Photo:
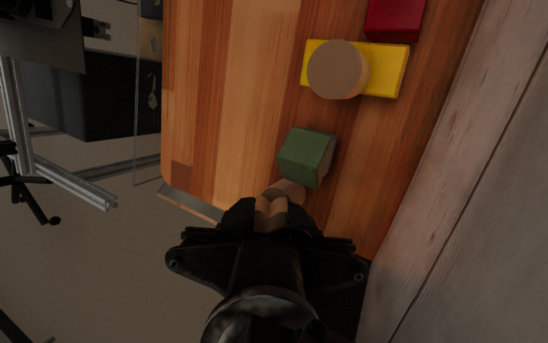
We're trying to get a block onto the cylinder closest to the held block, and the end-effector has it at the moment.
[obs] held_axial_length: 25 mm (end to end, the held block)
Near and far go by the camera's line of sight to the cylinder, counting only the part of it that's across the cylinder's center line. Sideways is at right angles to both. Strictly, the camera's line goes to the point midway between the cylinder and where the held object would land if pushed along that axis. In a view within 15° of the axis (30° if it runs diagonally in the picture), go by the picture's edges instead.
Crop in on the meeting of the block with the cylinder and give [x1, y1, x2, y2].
[220, 160, 320, 260]
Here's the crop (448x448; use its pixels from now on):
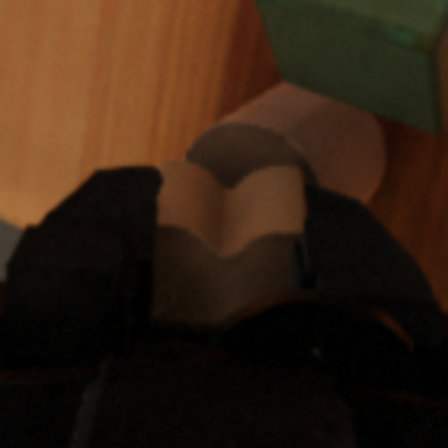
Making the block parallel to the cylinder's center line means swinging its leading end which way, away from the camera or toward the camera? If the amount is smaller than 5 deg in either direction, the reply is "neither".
toward
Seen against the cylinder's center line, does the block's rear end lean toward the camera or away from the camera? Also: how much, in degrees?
toward, 19 deg
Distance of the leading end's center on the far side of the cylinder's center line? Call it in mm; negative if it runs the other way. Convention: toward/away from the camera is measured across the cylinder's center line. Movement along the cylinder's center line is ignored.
2.3
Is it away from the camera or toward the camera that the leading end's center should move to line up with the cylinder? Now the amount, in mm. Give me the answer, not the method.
toward, 2.3 mm
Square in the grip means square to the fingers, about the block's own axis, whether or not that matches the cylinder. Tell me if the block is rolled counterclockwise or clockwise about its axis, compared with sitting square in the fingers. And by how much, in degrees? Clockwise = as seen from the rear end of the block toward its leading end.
counterclockwise, 1 deg
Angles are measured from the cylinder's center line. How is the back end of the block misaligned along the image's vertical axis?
Tilted down
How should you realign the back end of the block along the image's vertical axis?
Tilt it up
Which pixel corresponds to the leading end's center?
(225, 228)
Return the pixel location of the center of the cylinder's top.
(249, 199)
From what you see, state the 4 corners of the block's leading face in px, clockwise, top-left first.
(156, 156), (303, 165), (292, 298), (150, 289)
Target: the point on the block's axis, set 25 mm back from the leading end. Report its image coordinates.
(222, 302)
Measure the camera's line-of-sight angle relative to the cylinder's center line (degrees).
34 deg
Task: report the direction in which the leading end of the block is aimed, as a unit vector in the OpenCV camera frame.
[0.00, -0.29, 0.96]
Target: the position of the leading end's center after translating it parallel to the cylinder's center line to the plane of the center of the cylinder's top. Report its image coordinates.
(245, 212)
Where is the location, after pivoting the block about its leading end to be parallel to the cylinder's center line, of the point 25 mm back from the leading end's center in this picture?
(149, 290)
